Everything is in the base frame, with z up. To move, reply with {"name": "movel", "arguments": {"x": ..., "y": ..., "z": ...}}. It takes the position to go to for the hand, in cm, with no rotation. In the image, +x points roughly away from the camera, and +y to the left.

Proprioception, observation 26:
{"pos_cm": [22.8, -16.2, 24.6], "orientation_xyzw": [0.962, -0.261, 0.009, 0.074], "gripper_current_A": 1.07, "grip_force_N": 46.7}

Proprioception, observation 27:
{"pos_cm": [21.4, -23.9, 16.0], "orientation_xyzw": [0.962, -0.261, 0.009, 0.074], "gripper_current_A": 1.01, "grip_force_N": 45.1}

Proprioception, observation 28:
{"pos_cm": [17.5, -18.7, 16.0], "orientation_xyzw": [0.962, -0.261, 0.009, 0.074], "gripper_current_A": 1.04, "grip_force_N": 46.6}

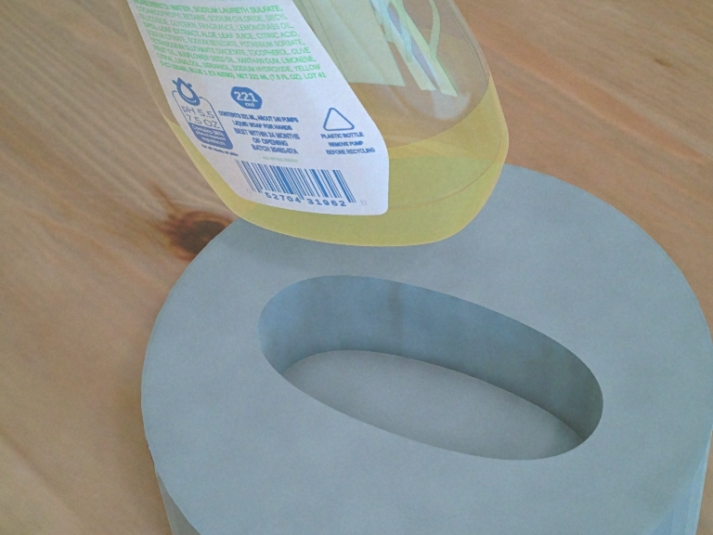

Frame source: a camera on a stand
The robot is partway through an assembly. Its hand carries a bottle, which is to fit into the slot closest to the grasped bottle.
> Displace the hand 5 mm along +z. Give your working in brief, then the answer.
Now at [17.5, -18.7, 16.0]
Move by [0.0, 0.0, 0.5]
x: 17.5 + 0.0 = 17.5
y: -18.7 + 0.0 = -18.7
z: 16.0 + 0.5 = 16.5
=> {"name": "movel", "arguments": {"x": 17.5, "y": -18.7, "z": 16.5}}

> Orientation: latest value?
[0.962, -0.261, 0.009, 0.074]
